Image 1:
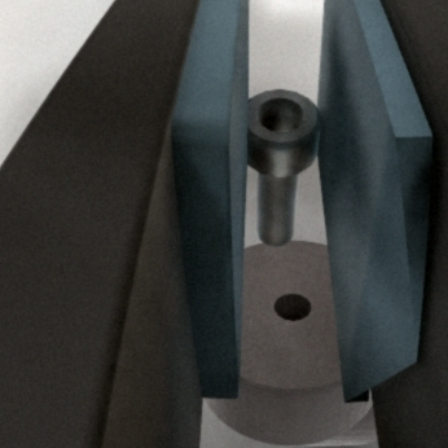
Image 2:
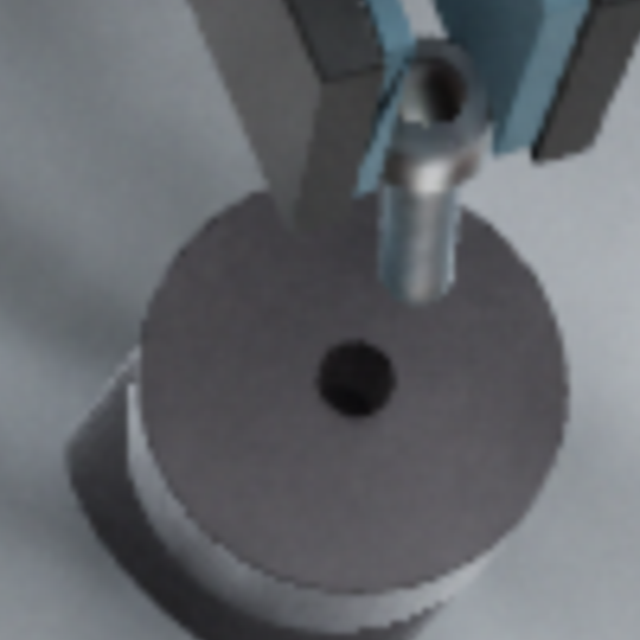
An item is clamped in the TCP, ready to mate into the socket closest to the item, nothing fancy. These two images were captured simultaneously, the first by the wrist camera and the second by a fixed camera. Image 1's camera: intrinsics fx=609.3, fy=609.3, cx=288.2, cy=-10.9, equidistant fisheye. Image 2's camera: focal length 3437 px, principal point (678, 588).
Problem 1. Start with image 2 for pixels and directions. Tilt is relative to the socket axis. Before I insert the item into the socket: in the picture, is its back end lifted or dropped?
Lifted
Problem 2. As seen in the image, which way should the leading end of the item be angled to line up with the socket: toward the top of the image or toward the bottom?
top
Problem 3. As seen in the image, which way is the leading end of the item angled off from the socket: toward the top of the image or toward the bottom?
bottom
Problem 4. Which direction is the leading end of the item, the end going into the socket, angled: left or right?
right
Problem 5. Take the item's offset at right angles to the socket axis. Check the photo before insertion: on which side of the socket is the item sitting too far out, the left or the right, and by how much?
The right, 2.3 mm
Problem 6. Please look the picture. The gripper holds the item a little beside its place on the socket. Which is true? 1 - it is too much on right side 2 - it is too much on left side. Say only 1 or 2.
1
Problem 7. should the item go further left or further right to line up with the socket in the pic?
further left
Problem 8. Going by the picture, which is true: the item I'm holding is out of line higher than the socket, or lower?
higher
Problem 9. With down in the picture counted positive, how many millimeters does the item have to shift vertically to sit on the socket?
3.4 mm
